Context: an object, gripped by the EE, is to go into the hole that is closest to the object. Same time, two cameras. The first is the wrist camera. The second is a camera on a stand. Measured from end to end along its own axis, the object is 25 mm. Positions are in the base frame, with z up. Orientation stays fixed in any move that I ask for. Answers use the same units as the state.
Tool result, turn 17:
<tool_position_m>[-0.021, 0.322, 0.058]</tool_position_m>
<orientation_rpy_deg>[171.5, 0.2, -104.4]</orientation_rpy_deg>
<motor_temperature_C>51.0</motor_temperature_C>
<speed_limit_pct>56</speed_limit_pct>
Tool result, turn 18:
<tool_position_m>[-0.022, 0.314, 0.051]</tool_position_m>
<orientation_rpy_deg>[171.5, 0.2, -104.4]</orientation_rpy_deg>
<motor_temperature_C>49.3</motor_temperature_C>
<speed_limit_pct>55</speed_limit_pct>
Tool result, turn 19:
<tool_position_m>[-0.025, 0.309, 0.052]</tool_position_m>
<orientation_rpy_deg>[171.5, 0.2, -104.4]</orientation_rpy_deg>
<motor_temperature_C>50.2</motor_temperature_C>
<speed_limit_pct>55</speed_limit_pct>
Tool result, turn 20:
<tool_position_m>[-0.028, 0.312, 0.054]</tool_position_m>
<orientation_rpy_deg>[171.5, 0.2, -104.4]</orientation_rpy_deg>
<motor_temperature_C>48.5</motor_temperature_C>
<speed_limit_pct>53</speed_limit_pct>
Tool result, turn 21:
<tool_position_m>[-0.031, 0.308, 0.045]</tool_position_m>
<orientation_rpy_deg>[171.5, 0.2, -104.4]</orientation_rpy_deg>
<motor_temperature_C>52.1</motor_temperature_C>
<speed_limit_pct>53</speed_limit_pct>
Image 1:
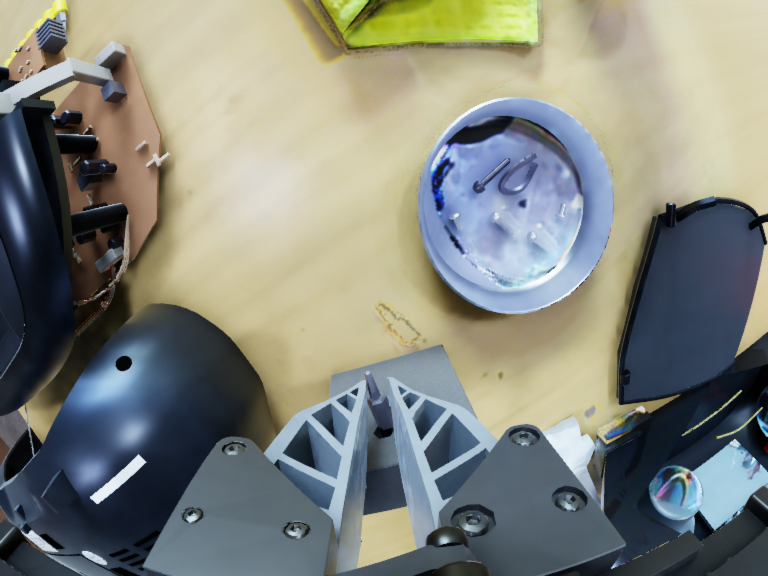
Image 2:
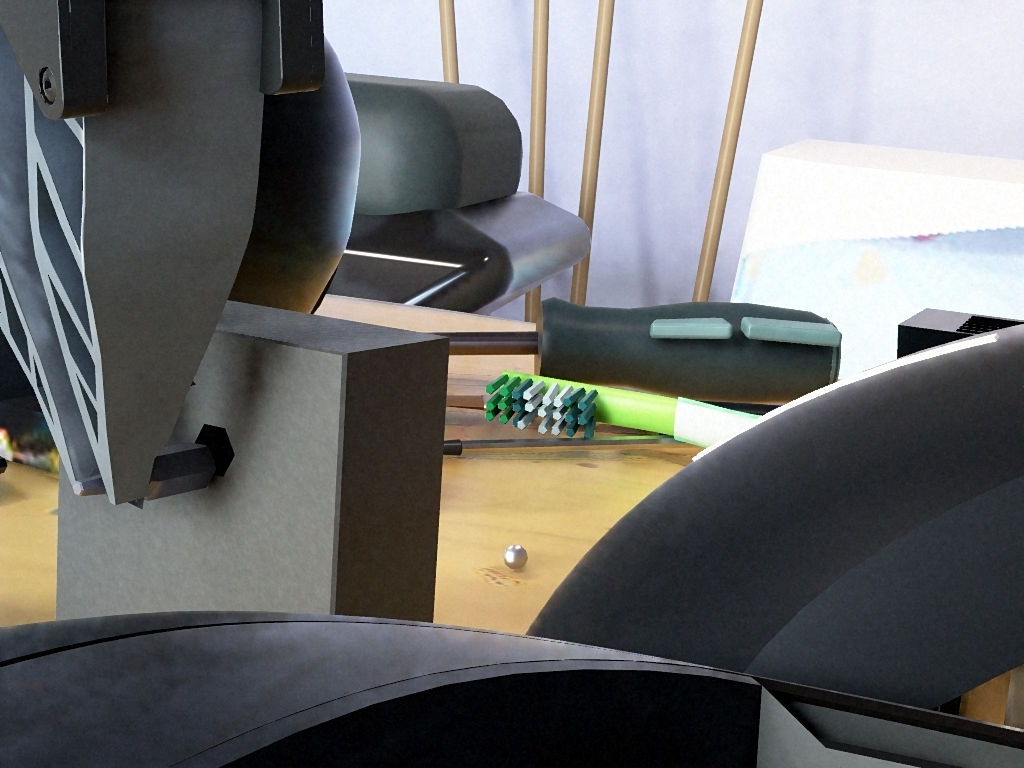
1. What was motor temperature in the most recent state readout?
52.1 C
